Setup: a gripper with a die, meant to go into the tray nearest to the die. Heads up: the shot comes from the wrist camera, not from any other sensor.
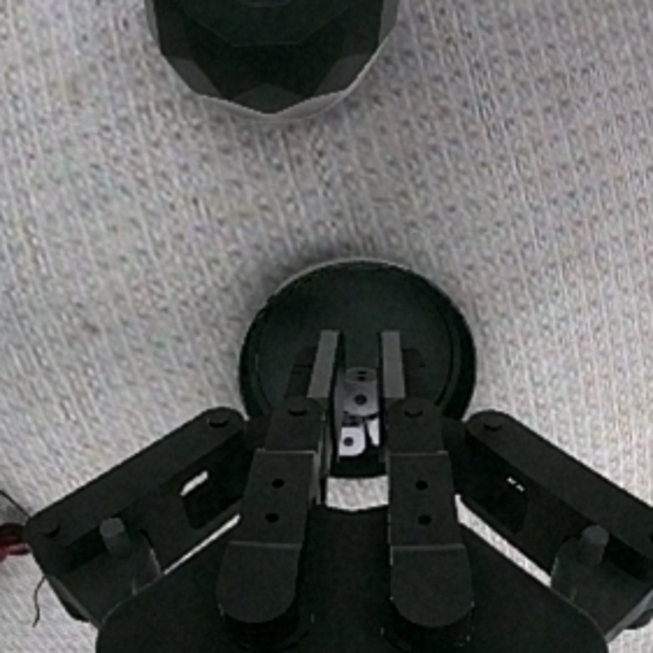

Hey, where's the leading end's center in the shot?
(361, 383)
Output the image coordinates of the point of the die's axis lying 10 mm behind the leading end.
(360, 397)
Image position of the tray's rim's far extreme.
(387, 473)
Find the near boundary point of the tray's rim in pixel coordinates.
(330, 268)
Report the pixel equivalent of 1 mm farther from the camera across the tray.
2.7
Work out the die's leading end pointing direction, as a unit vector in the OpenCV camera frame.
[-0.05, -0.17, 0.98]
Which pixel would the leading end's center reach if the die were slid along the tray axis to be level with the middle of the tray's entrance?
(361, 381)
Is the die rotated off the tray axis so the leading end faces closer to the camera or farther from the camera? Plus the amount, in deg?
1° closer
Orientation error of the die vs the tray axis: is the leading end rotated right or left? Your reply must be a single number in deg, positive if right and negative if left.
+9
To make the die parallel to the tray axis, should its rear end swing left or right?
right
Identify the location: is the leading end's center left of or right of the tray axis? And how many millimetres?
0.1 mm right
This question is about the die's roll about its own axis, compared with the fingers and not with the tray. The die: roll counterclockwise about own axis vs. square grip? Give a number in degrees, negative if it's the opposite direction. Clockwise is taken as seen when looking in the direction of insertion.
-2
